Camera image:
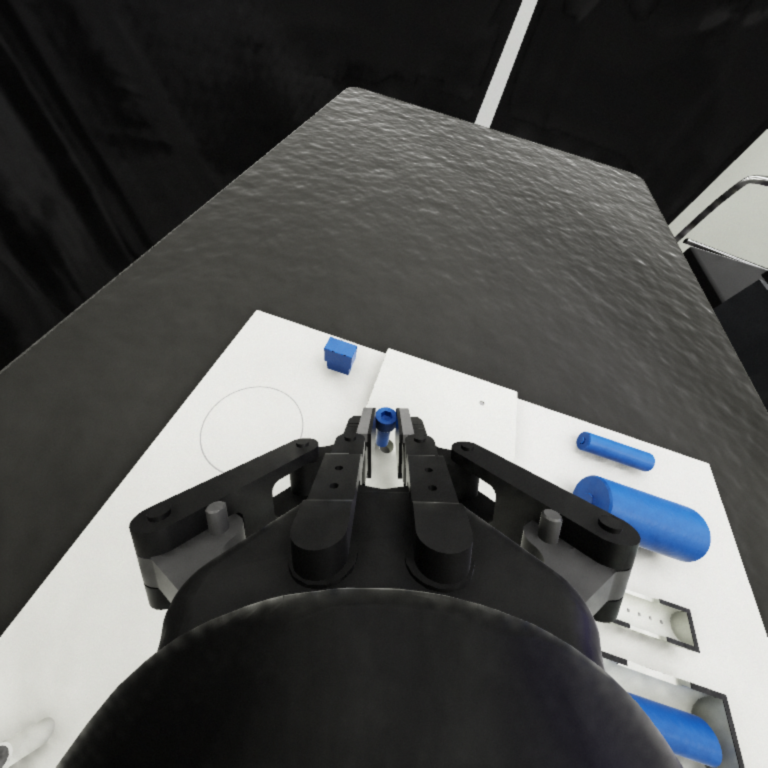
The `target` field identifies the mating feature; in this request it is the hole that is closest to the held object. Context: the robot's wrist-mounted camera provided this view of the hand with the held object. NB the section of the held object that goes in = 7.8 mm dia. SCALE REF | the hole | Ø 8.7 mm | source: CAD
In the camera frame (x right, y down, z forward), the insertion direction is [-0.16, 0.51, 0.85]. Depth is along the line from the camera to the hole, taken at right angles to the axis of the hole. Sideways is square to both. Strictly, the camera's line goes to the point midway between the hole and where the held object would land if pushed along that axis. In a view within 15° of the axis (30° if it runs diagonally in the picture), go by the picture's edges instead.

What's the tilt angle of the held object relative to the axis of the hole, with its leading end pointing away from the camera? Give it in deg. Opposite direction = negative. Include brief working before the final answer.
Leading end at (381, 442)
20 mm back along its center line: (385, 422)
If it were straight, that would be at (387, 430)
The difference has a component of 6.3 px away from the camera
At about 1.63 px/mm, that's 6.3 / 1.63 = 3.9 mm
Its top leans asin(3.9 / 20) = 11° that way, so its leading end points toward the camera
Answer: -11
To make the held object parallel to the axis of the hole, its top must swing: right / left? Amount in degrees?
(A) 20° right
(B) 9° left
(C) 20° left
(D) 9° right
D
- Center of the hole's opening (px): (386, 445)
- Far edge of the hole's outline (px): (389, 439)
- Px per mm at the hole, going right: 1.6
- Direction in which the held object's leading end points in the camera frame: [-0.10, 0.70, 0.71]
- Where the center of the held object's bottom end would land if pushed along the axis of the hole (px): (381, 443)
